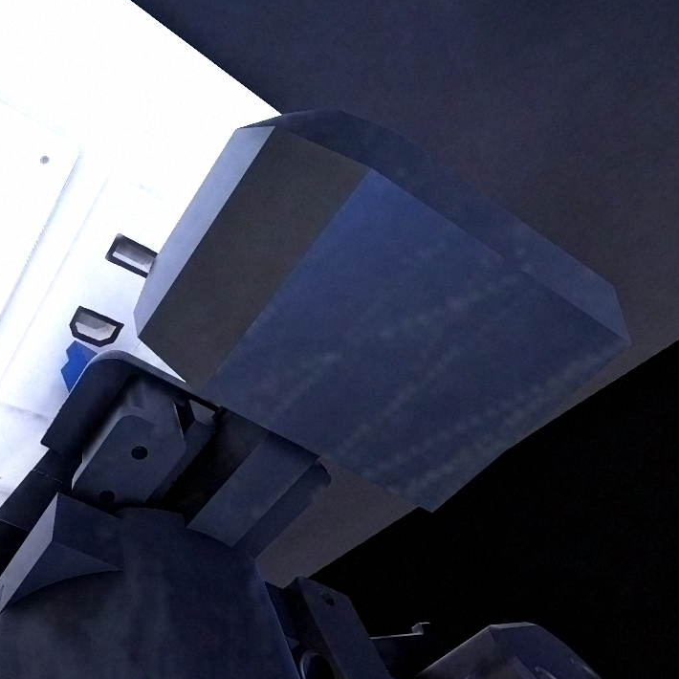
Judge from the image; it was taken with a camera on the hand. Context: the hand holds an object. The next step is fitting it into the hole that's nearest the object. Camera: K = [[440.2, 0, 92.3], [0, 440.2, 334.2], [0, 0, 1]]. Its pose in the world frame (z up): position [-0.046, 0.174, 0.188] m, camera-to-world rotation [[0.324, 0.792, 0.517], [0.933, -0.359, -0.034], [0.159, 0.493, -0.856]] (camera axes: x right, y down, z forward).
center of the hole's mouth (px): (94, 328)
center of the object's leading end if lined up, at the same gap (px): (101, 349)
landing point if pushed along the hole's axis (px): (77, 334)
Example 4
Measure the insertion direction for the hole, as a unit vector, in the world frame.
[0.00, 0.00, -1.00]
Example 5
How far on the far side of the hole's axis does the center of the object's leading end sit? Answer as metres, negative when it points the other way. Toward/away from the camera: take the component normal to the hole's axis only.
0.000
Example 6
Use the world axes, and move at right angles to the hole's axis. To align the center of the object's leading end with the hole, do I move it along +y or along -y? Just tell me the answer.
+y
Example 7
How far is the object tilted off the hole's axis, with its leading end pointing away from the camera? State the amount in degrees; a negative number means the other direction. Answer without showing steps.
-5
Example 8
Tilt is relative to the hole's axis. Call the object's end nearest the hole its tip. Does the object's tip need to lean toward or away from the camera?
It needs to lean away from the camera.
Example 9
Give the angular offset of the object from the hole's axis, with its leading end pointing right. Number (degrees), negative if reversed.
-6
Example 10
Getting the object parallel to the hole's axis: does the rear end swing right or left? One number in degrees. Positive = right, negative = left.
-6
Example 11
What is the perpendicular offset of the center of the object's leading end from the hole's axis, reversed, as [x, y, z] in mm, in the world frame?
[0.3, 8.0, 0.0]
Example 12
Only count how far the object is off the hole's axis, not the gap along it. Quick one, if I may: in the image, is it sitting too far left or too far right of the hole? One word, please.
left
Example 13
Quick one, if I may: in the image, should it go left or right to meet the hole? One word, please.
right
